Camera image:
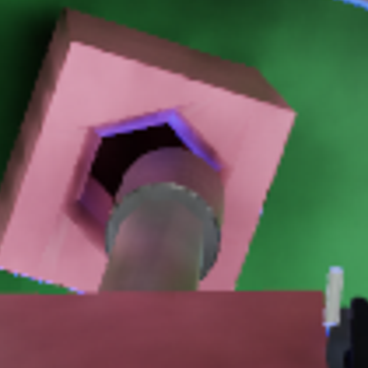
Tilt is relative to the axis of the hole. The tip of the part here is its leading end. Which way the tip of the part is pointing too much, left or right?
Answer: It points too much to the right.
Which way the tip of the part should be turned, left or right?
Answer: It should be turned to the left.
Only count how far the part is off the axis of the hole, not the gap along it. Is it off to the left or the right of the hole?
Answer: right
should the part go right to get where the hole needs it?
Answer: no
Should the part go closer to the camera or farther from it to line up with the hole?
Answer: Closer
